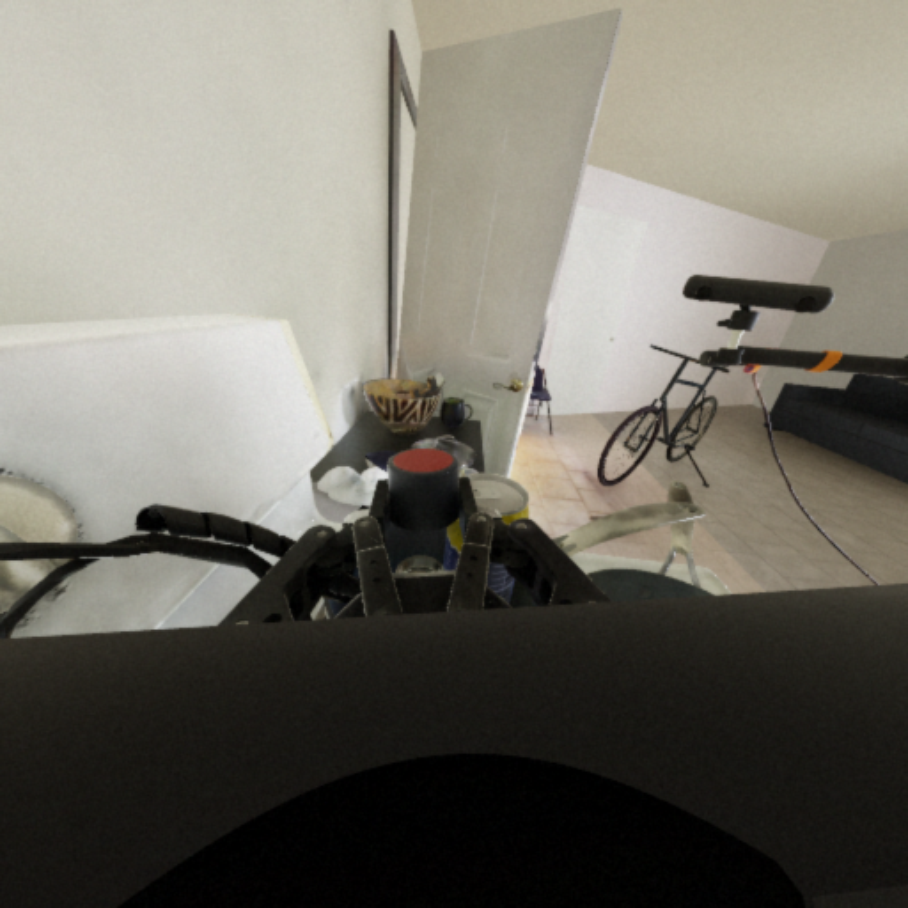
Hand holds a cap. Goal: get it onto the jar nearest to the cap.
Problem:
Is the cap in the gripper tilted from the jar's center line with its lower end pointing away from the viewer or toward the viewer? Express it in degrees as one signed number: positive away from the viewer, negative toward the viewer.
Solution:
-3
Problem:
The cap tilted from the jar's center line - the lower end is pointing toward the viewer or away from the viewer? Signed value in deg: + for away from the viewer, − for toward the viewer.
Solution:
-3
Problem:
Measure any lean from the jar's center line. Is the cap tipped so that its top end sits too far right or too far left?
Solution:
left
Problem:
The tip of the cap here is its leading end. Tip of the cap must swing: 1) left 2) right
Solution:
1
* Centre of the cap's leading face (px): x=424, y=510
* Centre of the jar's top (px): x=420, y=572
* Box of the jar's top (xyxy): [395, 555, 445, 592]
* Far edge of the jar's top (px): x=421, y=555
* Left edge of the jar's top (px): x=395, y=571
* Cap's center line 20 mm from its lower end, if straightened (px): x=426, y=482
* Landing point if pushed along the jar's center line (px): x=420, y=570
